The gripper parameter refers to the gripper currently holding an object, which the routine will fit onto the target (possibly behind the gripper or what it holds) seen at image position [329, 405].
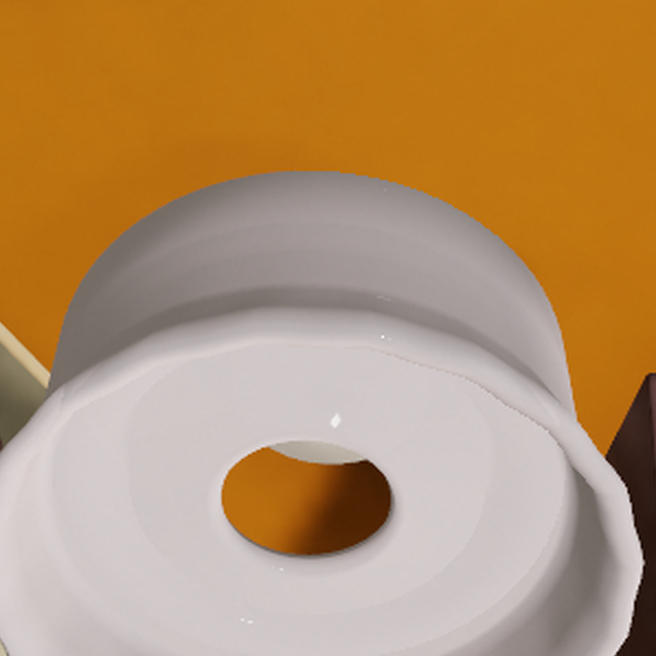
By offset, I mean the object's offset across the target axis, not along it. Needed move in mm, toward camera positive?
-3.4 mm

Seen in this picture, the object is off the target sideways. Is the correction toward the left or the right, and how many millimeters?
Toward the right, 1.7 mm

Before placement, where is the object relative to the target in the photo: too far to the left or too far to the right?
It's too far to the left.

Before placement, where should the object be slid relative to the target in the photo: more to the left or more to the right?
It should be slid more to the right.

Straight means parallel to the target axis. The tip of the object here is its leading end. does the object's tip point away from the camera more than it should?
yes
